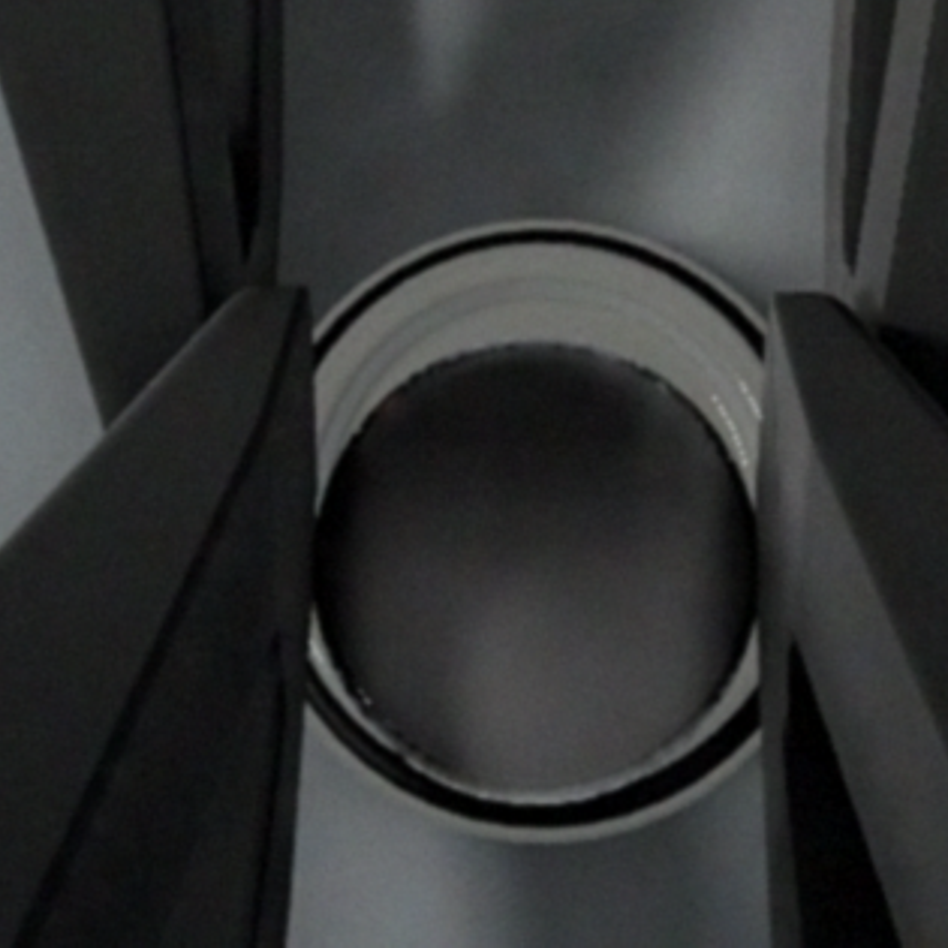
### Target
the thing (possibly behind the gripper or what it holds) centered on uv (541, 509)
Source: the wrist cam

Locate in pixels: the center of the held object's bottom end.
(535, 568)
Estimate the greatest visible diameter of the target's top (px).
559 px
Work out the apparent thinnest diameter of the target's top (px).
536 px
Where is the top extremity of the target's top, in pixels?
(541, 238)
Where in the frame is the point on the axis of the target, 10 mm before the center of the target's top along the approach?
(539, 494)
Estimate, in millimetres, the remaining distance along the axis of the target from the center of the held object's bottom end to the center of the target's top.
Can't tell exactly when looking along the axis: probably 0 to 13 mm. A look from the side would help.
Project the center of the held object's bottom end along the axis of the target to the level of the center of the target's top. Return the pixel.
(536, 571)
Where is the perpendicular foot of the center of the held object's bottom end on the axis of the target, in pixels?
(540, 505)
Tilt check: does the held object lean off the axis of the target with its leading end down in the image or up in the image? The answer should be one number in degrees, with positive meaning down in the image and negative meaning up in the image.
5
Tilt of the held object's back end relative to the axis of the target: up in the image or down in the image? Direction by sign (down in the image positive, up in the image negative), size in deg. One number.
-5
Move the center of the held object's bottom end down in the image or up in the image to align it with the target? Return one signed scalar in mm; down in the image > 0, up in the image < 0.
-3
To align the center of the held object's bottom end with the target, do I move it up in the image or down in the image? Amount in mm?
up, 3 mm
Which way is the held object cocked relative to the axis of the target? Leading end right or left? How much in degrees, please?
left, 1°
